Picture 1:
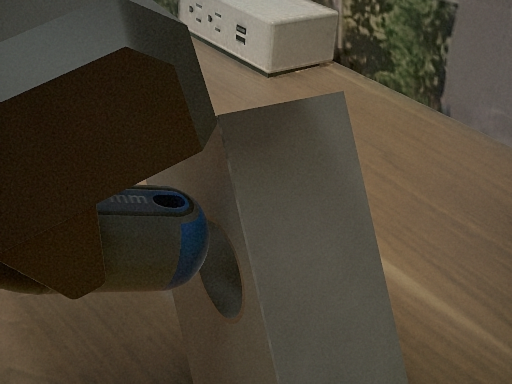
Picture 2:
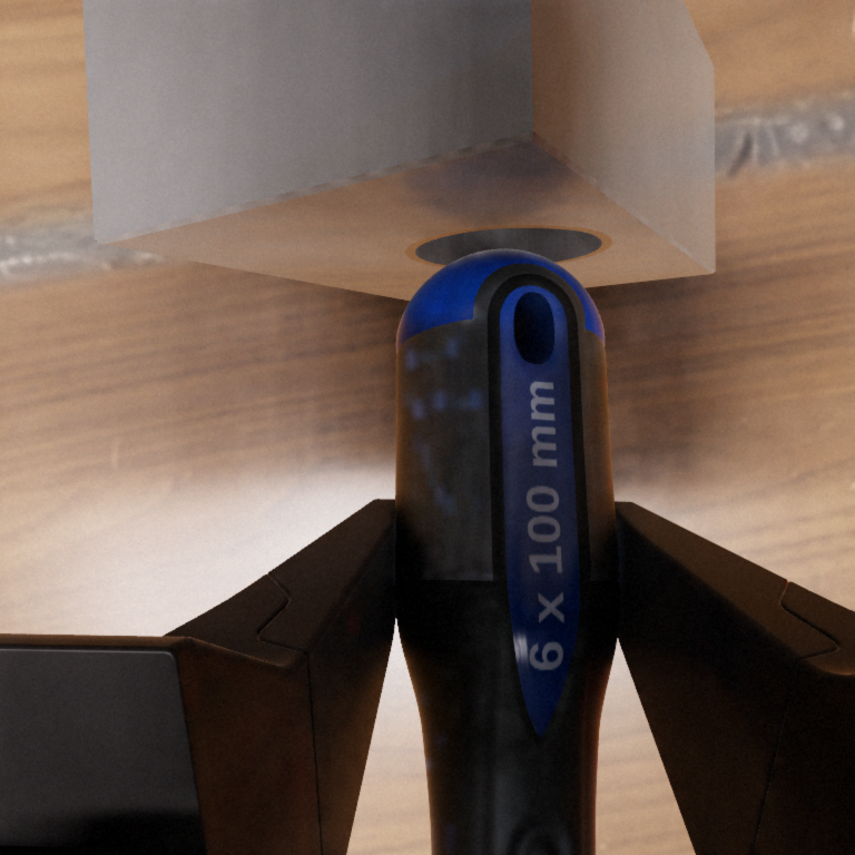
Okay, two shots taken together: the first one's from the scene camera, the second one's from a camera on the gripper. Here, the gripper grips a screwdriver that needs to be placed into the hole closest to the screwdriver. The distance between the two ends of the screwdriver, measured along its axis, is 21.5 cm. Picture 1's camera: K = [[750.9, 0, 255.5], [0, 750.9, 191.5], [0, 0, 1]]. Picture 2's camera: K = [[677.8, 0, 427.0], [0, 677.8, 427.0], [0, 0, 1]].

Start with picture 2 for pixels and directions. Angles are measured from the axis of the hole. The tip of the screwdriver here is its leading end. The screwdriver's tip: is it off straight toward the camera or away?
Away, by 16°.
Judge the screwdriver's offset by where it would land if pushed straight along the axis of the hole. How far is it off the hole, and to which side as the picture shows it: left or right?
1.9 mm to the left
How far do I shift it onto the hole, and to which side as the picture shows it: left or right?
1.9 mm to the right
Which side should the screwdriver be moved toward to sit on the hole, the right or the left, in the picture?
right
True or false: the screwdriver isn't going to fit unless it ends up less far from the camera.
False
